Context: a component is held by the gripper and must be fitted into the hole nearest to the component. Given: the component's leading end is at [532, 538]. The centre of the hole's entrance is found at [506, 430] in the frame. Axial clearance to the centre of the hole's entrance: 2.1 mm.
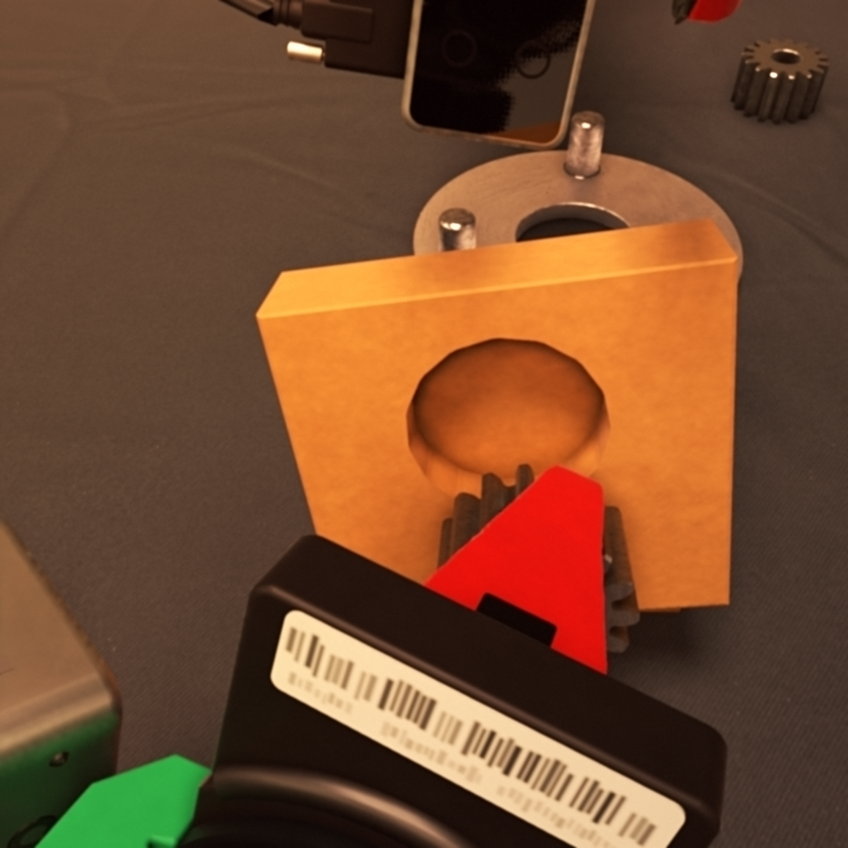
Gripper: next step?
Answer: Shift the component 5.0 mm to the left and 28.0 mm nearer to the camera. Then push it straight in.
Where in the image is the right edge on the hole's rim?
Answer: [610, 427]
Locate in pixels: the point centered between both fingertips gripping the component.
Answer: [549, 575]
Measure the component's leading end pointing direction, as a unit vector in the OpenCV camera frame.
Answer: [0.09, -0.51, 0.85]
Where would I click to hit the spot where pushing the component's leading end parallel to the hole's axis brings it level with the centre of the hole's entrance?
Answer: [532, 532]
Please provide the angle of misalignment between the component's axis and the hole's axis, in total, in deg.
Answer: 0.7
